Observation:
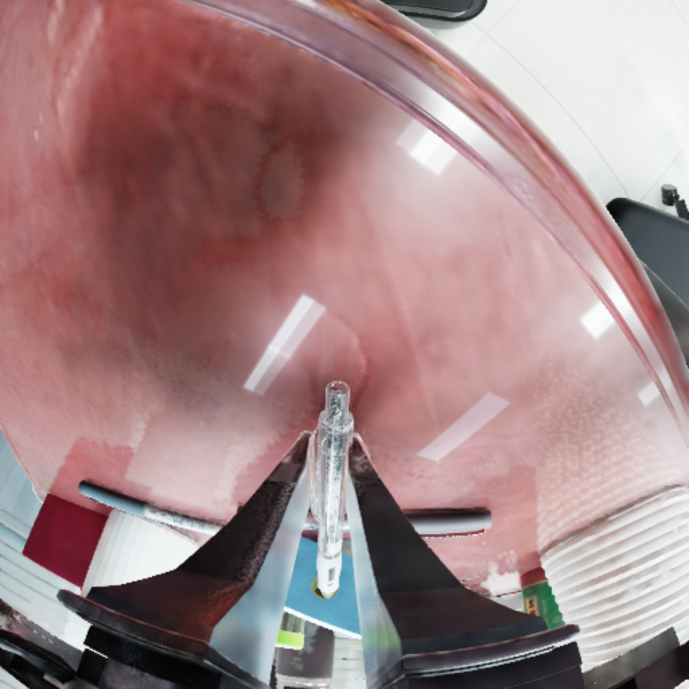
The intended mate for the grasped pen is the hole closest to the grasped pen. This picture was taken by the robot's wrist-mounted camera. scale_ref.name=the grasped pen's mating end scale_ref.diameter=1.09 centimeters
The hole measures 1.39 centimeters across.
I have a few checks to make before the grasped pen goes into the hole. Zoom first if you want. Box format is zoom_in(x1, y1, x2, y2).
zoom_in(270, 540, 410, 680)
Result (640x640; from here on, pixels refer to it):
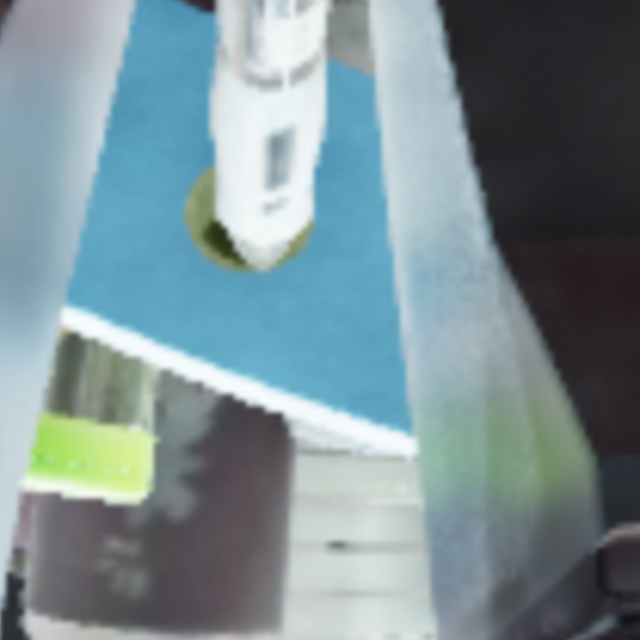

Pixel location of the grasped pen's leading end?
(261, 258)

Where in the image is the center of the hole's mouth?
(249, 214)

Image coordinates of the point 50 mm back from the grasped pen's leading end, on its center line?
(268, 80)

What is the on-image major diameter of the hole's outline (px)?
110 px

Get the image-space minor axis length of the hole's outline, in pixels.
98 px

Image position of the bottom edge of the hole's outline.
(248, 264)

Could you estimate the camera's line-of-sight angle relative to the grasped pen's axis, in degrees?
22°

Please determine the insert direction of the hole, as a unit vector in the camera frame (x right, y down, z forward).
[-0.06, 0.77, 0.64]

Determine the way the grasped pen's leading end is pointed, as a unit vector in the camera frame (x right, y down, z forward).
[-0.05, 0.90, 0.44]

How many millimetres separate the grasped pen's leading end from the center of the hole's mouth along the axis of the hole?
Can't tell exactly when looking along the axis: roughly 0 to 10 mm. A look from the side would help.

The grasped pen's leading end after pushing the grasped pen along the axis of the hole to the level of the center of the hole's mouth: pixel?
(259, 265)

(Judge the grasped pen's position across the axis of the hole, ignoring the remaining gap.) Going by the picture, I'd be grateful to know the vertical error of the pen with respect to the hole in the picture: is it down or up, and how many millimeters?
Down, 7.1 mm

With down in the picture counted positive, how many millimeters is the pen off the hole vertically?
7.1 mm

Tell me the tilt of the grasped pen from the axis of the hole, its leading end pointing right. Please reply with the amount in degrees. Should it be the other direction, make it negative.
1

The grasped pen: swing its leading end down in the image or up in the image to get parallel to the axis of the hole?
up

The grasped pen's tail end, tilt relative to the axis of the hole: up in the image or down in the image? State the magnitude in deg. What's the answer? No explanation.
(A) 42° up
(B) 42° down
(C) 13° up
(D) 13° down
C
